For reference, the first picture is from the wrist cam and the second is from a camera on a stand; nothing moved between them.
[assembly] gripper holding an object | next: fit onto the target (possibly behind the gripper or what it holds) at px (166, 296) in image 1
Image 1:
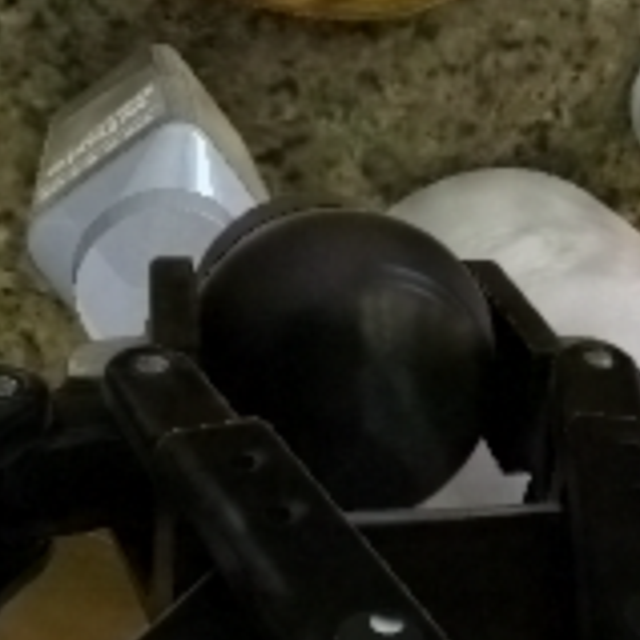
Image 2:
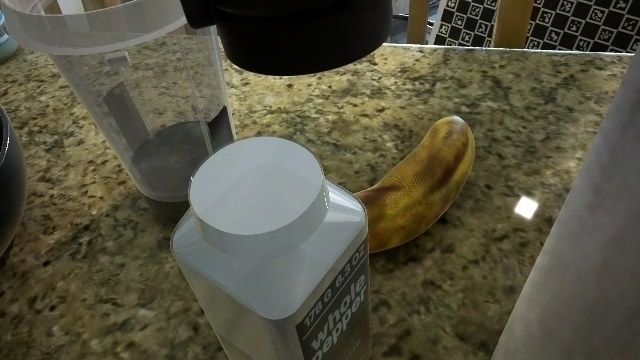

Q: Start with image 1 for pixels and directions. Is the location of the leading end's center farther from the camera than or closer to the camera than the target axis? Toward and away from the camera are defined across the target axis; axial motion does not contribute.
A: Closer
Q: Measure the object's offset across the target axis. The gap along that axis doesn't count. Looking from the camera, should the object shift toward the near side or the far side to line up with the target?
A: Far side
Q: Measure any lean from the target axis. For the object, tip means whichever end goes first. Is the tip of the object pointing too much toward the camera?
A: No
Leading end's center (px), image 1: [310, 314]
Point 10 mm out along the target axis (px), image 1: [169, 315]
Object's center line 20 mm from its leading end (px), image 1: [330, 353]
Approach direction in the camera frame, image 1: [0.00, -0.32, 0.95]
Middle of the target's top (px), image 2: [255, 179]
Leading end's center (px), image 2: [307, 34]
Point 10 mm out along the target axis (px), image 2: [248, 156]
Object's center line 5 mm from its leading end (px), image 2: [304, 16]
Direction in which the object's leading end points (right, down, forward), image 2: [0.14, 0.74, 0.65]
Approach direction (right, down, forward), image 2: [0.08, 0.68, 0.73]
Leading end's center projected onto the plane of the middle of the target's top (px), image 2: [318, 133]
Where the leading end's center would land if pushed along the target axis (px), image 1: [278, 242]
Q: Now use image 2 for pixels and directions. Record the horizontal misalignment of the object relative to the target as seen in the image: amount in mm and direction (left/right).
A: 22.8 mm right
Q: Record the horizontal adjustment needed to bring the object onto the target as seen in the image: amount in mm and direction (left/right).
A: 22.8 mm left
